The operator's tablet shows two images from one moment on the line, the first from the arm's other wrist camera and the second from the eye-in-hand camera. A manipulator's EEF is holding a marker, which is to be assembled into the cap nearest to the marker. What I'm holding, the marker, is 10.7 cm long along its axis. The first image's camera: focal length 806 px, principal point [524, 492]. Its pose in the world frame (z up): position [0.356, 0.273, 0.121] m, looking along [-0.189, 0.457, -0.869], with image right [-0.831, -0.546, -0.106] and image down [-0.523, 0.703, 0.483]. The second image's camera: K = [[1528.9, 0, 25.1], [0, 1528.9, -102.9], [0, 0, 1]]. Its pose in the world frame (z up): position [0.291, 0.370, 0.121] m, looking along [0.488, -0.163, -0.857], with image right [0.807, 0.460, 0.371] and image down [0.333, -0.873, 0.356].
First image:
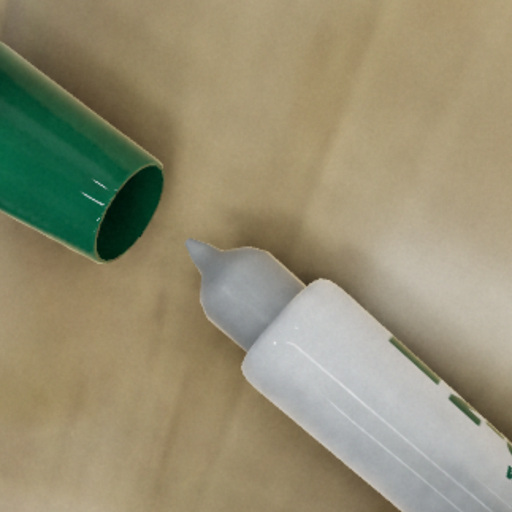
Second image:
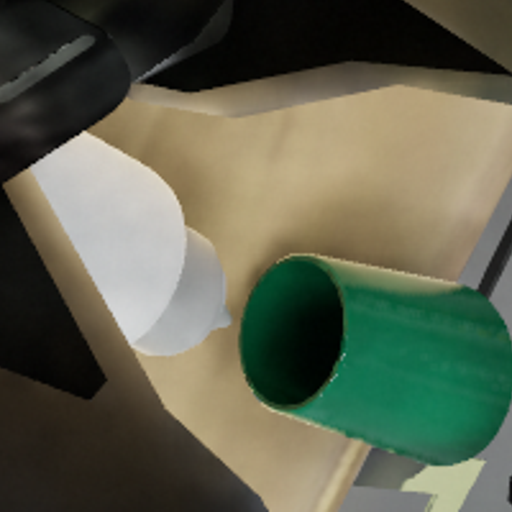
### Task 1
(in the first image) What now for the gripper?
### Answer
Tilt the marker's rear end 9 degrees up in the image and 3 degrees closer to the camera, pivoting on its leading end. Shift the marker 1 mm down in the image. Then push it straight in.
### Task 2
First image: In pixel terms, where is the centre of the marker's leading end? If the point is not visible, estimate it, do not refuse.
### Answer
[187, 241]
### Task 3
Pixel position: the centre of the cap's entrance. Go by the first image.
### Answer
[130, 213]
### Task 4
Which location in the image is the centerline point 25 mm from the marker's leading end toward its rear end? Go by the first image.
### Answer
[338, 373]
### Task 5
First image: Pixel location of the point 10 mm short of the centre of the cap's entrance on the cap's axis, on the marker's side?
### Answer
[202, 259]
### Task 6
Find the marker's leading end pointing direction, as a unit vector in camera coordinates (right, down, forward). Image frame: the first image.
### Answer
[-0.72, -0.64, -0.25]
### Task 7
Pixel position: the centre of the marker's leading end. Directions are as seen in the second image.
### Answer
[227, 320]
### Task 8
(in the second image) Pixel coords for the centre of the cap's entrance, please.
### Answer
[290, 331]
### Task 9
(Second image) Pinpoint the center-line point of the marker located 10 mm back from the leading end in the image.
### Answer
[156, 284]
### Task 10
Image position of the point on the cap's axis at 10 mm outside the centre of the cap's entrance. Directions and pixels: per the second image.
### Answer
[212, 310]
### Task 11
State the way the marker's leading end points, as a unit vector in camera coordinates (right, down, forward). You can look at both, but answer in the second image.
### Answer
[0.71, 0.47, 0.53]
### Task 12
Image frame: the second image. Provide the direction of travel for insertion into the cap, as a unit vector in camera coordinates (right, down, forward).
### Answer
[0.81, 0.33, 0.49]
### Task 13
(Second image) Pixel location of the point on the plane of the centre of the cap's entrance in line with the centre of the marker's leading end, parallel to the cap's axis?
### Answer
[284, 335]
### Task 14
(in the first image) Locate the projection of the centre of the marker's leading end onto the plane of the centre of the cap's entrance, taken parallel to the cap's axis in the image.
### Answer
[135, 207]
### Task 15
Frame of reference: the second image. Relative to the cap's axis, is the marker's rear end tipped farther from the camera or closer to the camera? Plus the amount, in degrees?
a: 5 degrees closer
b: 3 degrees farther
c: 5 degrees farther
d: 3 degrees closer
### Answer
a
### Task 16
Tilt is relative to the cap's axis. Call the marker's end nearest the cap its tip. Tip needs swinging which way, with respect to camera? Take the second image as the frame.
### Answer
Toward the camera.
